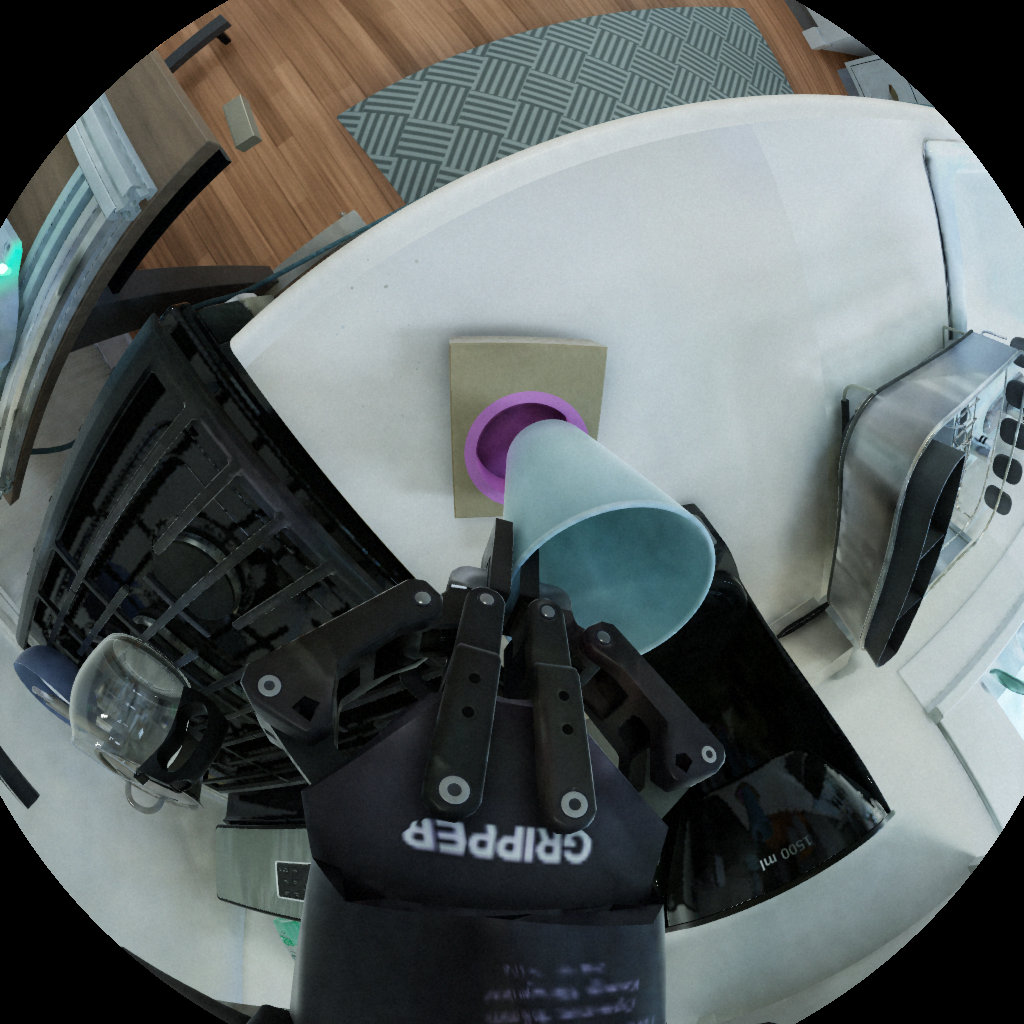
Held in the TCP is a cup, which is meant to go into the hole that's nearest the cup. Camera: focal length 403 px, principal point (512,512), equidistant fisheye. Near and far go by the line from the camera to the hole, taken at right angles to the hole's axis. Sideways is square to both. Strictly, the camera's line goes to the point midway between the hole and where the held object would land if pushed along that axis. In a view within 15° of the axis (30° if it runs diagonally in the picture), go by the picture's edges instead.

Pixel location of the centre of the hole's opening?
(528,452)
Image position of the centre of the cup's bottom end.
(548,458)
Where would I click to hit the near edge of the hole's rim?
(506,408)
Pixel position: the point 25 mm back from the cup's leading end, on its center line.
(557,476)
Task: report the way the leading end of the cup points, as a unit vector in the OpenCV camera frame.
[-0.12, -0.53, 0.84]
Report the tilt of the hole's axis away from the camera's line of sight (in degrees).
25
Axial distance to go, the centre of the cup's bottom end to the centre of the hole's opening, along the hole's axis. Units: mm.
2.2 mm
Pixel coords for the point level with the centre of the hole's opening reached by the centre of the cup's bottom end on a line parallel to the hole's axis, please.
(548,457)
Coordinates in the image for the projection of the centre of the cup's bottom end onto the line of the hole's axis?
(528,454)
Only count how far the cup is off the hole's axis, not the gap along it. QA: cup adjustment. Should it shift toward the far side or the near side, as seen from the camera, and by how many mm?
Near side, 8.9 mm
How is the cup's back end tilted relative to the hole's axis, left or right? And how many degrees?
1 degree left
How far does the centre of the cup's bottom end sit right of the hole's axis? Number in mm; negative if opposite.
10.4
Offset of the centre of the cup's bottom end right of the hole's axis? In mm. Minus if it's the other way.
10.4
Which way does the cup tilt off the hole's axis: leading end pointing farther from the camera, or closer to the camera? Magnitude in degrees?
0 degrees
